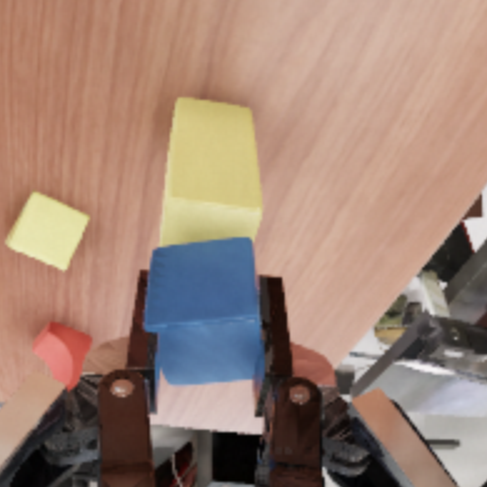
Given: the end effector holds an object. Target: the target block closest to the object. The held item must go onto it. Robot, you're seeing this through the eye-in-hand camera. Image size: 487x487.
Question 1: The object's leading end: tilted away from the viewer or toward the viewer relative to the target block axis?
away

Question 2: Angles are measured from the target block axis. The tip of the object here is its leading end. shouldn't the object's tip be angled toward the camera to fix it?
yes

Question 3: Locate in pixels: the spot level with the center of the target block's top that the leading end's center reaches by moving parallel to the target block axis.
(209, 255)

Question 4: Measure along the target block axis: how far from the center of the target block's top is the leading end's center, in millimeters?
7.8 mm

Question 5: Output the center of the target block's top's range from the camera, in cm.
15.9 cm

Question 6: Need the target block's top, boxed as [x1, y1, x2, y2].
[156, 199, 265, 275]

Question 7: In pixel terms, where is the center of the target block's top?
(208, 240)

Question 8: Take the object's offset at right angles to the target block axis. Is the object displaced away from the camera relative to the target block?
Yes

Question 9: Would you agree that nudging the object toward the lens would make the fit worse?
No

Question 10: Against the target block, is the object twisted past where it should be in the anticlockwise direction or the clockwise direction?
anticlockwise

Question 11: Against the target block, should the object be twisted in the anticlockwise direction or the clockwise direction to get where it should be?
clockwise

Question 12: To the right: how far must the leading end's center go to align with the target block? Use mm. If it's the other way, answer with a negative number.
-0.3

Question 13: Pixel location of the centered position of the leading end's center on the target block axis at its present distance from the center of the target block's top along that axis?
(208, 258)

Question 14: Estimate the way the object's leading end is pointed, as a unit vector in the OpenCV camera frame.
[0.00, -0.76, 0.65]

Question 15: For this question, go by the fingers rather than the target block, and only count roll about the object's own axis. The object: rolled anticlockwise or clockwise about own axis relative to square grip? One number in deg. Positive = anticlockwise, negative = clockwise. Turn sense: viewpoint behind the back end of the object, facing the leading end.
13
